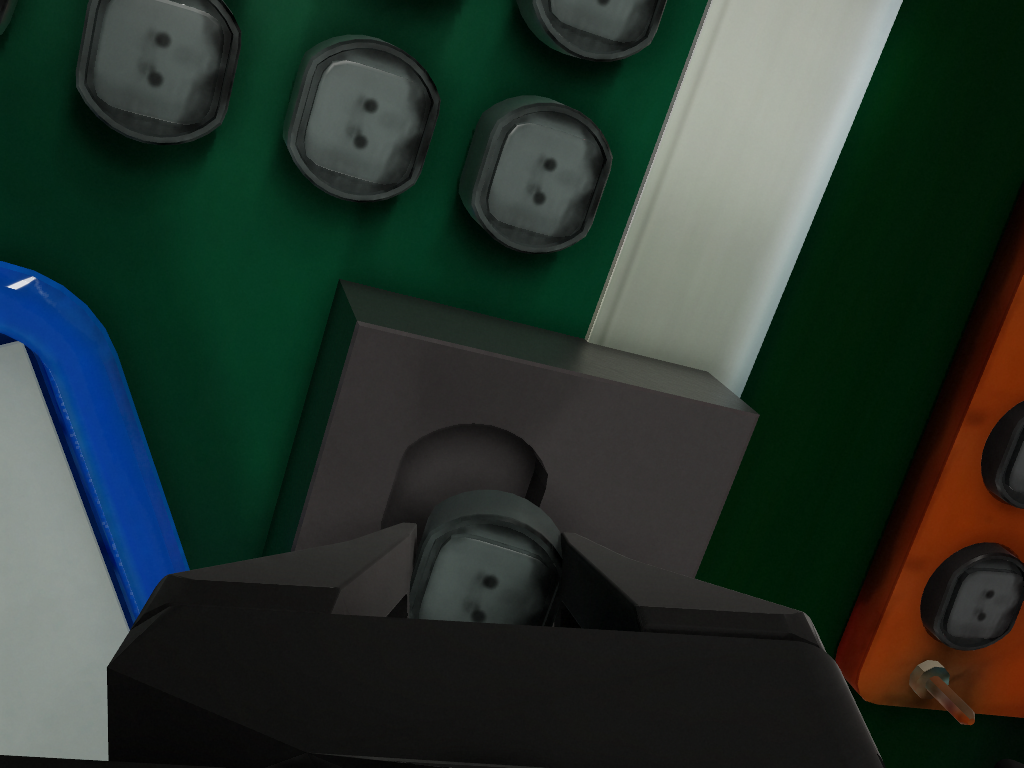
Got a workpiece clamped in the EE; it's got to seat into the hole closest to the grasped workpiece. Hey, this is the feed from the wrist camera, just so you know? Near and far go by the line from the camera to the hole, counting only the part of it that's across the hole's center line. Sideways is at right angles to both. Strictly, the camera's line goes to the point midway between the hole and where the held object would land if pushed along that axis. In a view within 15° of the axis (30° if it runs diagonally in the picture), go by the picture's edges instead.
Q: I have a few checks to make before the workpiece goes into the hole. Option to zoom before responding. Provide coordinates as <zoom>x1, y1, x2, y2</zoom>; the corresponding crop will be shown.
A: <zoom>310, 400, 620, 710</zoom>
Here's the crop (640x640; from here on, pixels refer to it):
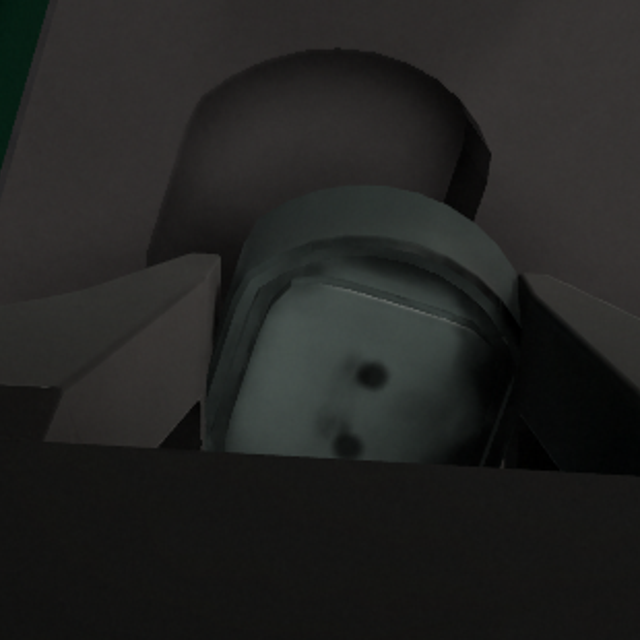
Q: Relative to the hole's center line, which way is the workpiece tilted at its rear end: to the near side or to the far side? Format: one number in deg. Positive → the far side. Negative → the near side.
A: -11
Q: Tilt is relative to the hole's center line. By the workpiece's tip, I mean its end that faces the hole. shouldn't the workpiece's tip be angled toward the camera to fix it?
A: yes
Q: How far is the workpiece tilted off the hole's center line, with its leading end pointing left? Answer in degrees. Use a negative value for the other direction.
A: -12
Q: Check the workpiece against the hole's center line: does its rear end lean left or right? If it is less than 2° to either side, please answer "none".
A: Left
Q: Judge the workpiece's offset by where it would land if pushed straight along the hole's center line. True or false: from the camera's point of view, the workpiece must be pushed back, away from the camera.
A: False
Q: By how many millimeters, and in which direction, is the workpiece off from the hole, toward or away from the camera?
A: 2 mm away from the camera
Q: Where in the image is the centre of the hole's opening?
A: (319, 216)
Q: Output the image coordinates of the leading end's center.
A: (365, 338)
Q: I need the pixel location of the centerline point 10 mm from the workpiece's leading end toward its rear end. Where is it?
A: (361, 390)
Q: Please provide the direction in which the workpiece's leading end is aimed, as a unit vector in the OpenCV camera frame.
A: [0.01, -0.26, 0.97]
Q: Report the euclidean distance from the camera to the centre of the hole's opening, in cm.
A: 21.2 cm
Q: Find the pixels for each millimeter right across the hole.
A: 11.1
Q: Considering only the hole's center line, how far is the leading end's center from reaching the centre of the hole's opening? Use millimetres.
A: 19 mm
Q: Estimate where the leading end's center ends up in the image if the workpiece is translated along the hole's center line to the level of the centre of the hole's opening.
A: (317, 236)
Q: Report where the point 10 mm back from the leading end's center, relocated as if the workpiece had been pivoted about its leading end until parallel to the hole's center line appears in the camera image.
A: (394, 400)
